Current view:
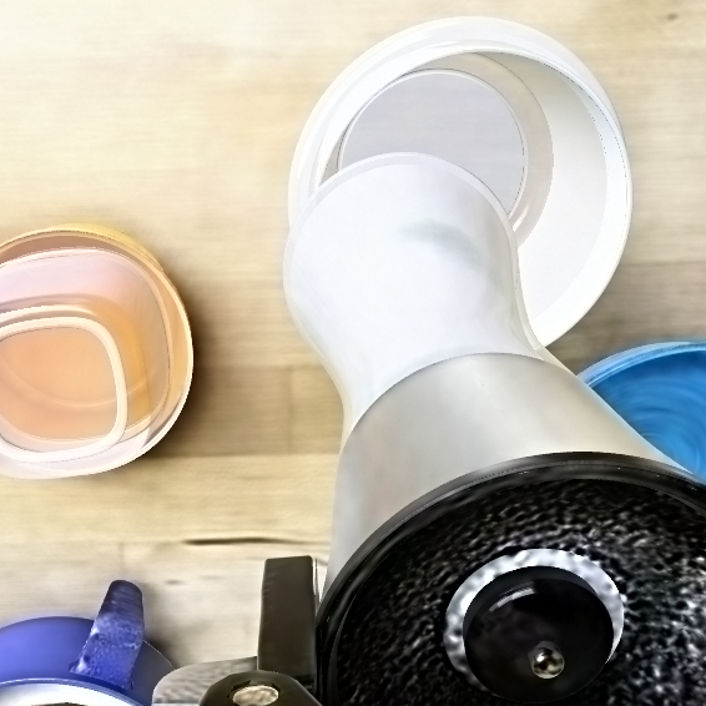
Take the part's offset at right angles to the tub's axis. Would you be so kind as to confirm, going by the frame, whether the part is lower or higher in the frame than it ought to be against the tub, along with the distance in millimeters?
Lower, 13 mm
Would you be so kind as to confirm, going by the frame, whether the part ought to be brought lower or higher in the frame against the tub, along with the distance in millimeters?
Higher, 13 mm
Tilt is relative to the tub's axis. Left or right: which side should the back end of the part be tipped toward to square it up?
Right
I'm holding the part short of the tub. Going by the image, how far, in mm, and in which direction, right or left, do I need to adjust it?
20 mm, right
